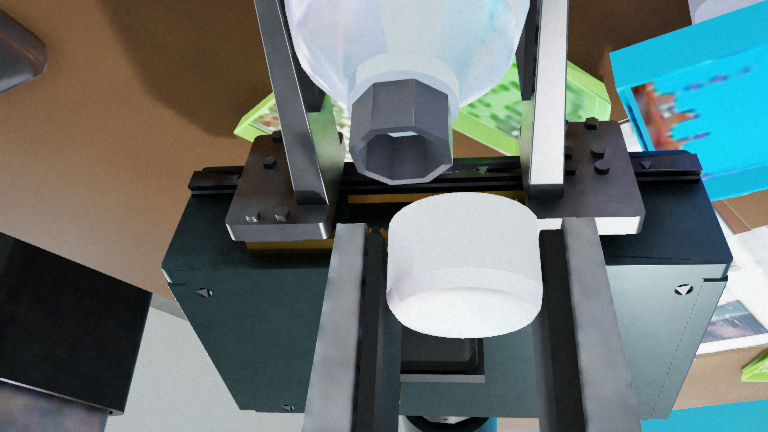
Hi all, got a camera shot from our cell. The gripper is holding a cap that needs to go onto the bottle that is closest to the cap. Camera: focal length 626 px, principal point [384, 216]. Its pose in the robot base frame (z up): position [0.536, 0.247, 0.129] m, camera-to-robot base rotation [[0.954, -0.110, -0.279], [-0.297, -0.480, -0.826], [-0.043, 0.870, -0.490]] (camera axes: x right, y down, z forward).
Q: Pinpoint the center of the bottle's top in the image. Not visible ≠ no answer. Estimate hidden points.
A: [401, 157]
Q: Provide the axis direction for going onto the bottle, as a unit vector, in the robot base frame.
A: [0.00, 0.00, -1.00]
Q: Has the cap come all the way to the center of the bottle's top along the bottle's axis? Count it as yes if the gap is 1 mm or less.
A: No
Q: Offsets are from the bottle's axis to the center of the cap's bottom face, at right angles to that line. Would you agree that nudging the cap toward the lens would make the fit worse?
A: Yes
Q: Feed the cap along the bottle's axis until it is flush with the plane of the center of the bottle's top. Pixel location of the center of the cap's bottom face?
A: [461, 152]
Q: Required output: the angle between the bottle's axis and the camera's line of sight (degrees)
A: 55.2 degrees
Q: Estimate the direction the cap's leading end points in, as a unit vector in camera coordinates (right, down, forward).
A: [0.04, -0.87, 0.50]
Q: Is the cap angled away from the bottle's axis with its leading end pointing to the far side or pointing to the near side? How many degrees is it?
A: Far side, 0.6 degrees
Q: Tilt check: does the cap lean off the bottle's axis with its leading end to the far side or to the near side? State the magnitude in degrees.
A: Far side, 0.6 degrees
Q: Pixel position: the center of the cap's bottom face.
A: [462, 231]
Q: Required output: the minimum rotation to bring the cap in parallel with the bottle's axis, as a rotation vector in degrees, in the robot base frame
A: [0, 0, 0]
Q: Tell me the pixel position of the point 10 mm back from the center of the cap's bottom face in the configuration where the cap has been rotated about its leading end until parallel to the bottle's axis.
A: [464, 295]
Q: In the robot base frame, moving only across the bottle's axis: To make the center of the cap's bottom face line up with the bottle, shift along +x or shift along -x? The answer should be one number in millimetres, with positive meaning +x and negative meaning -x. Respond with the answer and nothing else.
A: -9.7
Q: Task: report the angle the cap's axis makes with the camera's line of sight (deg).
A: 61.4 degrees
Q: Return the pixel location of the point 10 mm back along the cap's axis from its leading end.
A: [464, 294]
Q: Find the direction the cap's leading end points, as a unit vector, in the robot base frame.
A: [-0.01, -0.01, -1.00]
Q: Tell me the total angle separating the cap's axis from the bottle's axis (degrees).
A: 0.6 degrees
